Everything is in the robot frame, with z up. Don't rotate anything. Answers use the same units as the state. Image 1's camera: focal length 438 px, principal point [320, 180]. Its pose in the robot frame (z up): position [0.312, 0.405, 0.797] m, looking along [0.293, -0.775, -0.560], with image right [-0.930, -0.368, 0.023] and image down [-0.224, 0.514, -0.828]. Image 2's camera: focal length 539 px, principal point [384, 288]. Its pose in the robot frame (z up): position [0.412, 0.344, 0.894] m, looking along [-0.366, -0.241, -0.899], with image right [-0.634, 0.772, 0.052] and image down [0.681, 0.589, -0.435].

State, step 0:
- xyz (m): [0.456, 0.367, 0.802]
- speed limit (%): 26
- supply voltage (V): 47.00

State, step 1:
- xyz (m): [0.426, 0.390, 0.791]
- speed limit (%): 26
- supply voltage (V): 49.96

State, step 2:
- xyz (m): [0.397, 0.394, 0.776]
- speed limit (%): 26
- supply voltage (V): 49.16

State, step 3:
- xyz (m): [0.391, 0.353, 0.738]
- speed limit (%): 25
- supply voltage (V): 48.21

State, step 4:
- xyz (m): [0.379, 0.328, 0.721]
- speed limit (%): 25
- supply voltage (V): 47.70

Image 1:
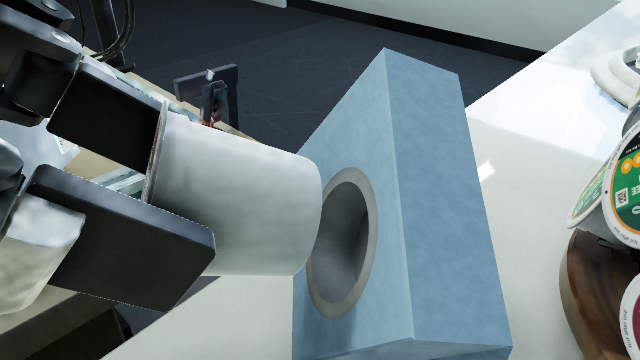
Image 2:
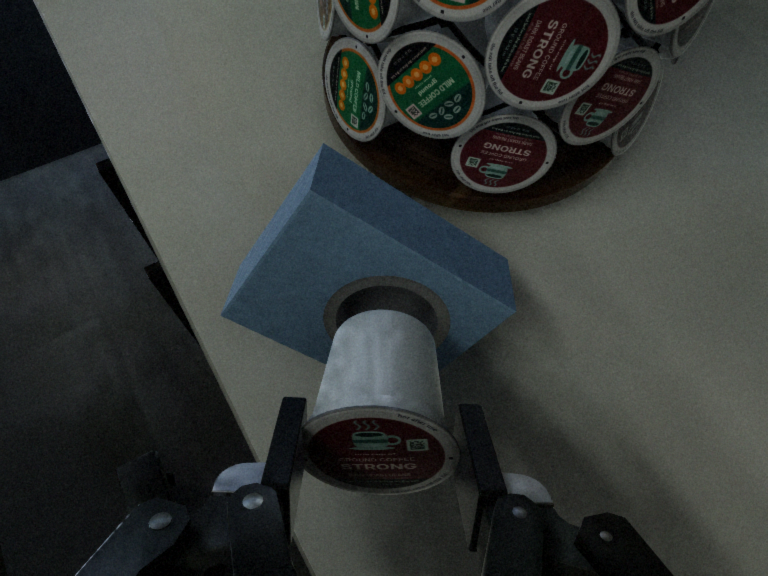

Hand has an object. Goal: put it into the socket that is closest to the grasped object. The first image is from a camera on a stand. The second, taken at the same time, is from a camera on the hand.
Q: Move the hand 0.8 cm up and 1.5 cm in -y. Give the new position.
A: [0.379, 0.313, 0.729]

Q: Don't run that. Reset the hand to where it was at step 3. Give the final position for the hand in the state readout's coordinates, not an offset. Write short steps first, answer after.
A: Now at [0.379, 0.328, 0.721]
Move by [0.012, 0.025, 0.017]
x: 0.379 + 0.012 = 0.391
y: 0.328 + 0.025 = 0.353
z: 0.721 + 0.017 = 0.738
Answer: [0.391, 0.353, 0.738]

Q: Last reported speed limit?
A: 25%

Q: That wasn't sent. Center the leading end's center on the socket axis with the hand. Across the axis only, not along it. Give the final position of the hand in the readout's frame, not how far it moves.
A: [0.381, 0.330, 0.715]
